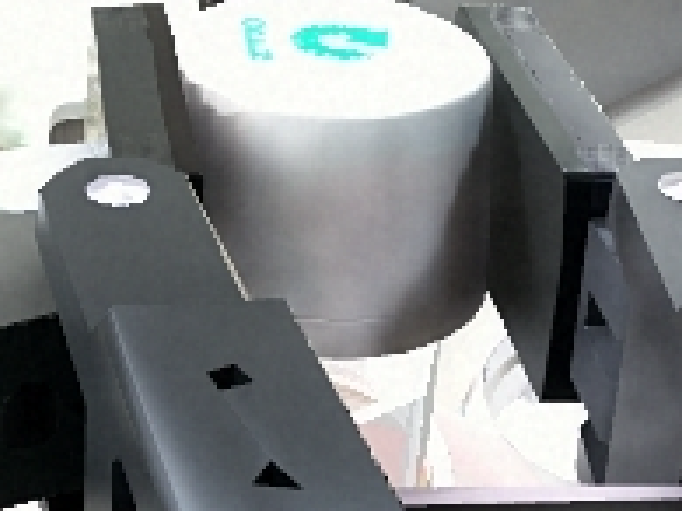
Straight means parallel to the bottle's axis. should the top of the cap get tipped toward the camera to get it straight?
yes
